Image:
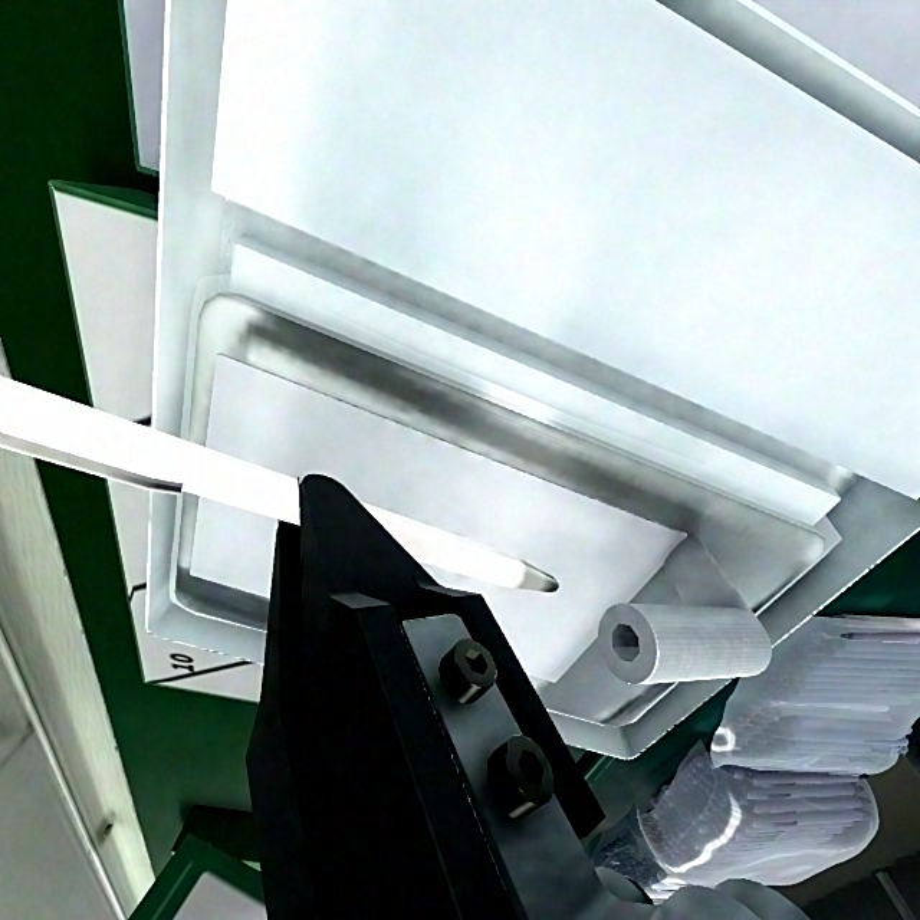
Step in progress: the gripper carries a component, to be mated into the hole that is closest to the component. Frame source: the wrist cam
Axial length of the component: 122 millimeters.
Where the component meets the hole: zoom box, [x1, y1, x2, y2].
[420, 470, 700, 750]
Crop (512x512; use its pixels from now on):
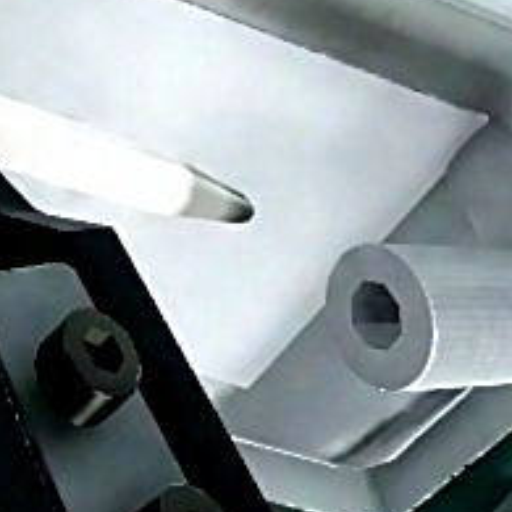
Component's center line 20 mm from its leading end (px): (135, 175)
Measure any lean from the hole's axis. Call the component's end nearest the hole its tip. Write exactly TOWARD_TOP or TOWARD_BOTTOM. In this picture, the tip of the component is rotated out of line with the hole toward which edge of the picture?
TOWARD_BOTTOM
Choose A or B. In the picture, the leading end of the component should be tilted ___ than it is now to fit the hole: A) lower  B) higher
B
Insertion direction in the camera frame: [0.89, 0.18, 0.42]
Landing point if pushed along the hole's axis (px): (365, 219)
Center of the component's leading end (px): (247, 212)
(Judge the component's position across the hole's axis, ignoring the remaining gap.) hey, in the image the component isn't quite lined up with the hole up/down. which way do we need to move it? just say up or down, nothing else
down
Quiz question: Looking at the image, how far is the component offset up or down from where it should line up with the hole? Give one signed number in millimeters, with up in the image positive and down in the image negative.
+13 mm
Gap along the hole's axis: 23 mm
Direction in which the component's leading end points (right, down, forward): [0.81, 0.37, 0.45]
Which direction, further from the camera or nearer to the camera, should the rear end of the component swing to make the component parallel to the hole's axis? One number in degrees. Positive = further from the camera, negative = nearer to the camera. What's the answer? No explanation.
7
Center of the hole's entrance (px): (375, 314)
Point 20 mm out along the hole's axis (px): (267, 316)
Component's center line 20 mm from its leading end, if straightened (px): (122, 204)
